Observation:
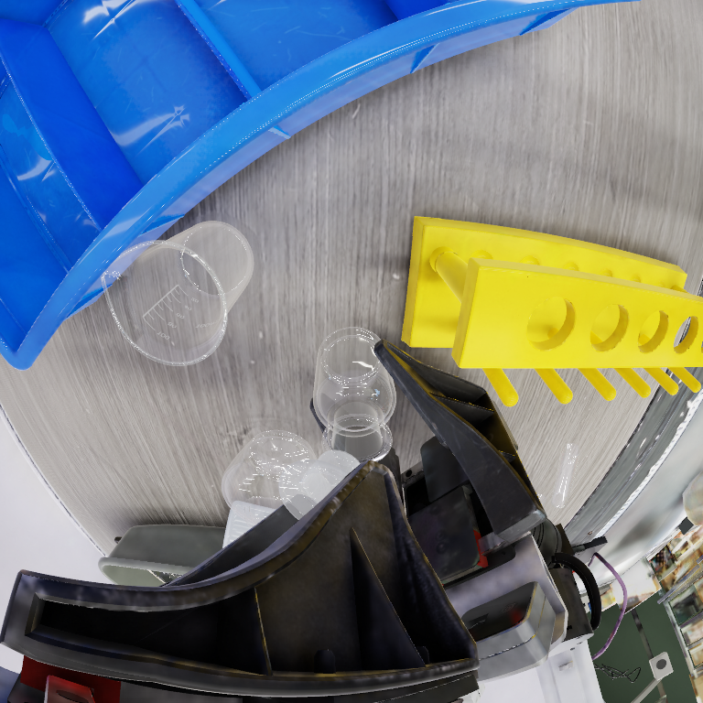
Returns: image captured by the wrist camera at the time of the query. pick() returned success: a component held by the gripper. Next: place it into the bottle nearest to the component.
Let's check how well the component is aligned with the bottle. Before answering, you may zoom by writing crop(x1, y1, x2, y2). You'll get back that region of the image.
crop(270, 390, 400, 520)
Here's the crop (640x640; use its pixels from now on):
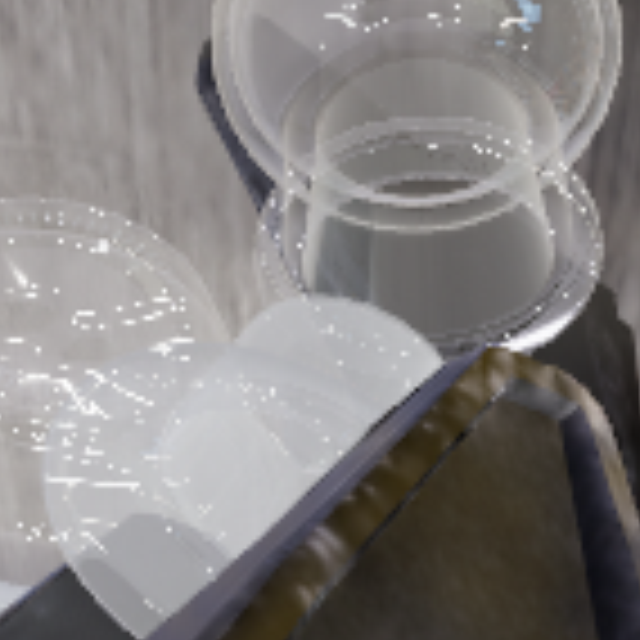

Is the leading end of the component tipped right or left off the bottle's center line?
Right

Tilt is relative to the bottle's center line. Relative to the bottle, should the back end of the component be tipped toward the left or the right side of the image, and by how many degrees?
Toward the right side, 20 degrees

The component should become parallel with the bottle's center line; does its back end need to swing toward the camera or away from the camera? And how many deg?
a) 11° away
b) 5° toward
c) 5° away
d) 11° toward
a

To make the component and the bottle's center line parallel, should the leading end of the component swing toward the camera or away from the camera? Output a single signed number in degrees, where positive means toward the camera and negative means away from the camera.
11

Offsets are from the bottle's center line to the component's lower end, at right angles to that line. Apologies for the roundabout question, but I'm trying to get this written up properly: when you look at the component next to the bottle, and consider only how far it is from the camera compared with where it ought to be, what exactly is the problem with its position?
It's too far from the camera

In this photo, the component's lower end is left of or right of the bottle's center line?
Left
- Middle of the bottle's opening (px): [428, 272]
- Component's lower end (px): [346, 392]
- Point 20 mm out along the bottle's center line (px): [437, 437]
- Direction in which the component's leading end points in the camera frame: [0.31, -0.32, 0.89]

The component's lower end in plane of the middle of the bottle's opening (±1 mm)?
No
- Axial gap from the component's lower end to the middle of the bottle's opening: 13 mm
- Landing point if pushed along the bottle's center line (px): [346, 284]
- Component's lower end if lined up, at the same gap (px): [434, 379]
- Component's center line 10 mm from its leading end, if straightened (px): [347, 480]
